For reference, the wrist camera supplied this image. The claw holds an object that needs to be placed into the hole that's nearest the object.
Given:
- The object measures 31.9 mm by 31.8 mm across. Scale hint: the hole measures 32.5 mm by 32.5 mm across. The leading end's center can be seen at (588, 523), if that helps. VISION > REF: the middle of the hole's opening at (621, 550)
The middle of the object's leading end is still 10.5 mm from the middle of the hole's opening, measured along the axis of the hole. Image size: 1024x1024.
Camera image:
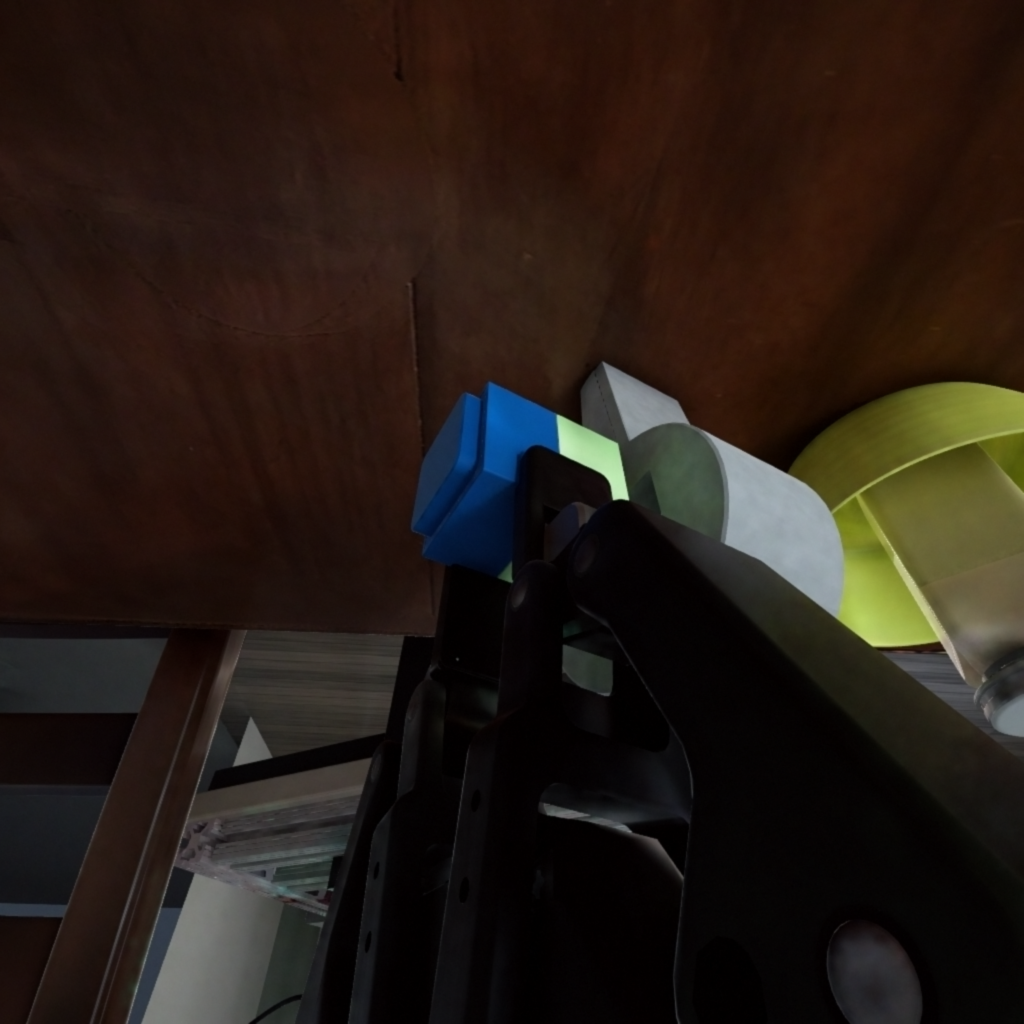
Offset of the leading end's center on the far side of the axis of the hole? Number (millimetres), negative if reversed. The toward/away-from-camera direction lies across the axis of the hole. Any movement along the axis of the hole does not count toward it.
3

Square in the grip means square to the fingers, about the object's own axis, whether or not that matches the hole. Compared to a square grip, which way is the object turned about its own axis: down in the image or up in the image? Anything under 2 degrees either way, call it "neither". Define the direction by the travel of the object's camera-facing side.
neither

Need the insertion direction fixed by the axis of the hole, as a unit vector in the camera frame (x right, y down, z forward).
[0.88, 0.35, 0.33]

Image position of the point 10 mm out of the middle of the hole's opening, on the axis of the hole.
(589, 538)

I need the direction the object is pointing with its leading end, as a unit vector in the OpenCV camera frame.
[0.87, 0.34, 0.35]

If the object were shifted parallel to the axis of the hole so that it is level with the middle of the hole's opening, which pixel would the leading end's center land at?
(621, 536)
